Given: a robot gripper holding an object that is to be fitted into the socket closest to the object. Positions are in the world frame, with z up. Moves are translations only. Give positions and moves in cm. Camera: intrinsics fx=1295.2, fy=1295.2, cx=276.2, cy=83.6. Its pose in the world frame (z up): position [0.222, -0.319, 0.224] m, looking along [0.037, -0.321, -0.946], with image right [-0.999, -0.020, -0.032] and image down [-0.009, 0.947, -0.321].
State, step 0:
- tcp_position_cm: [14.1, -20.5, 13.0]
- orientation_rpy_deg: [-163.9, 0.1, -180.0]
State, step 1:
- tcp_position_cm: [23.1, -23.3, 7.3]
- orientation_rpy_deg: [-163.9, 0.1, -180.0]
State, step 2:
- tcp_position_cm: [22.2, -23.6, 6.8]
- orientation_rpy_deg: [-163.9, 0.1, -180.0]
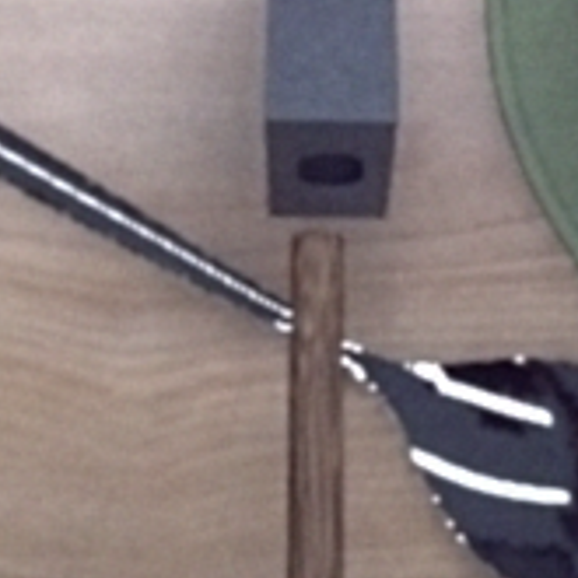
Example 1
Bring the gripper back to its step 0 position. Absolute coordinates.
[14.1, -20.5, 13.0]
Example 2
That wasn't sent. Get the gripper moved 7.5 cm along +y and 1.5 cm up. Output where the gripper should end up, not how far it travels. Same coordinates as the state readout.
[22.2, -16.1, 8.3]
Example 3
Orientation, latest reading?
[-163.9, 0.1, -180.0]
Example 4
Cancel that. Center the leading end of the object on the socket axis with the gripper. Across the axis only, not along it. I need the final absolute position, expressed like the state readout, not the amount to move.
[22.0, -23.6, 6.8]
